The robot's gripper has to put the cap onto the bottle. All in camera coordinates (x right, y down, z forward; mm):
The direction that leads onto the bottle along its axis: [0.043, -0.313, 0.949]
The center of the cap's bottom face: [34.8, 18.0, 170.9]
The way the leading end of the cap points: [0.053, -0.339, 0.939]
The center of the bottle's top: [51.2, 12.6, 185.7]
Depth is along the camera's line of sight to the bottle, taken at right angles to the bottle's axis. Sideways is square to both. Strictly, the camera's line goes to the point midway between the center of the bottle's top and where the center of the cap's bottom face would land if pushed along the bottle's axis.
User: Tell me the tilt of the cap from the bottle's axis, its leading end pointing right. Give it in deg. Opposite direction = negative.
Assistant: +1

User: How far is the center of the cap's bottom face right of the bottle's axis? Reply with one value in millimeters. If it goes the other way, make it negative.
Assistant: -14.2

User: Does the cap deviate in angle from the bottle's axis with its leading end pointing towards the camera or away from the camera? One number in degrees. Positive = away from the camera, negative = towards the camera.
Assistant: -1
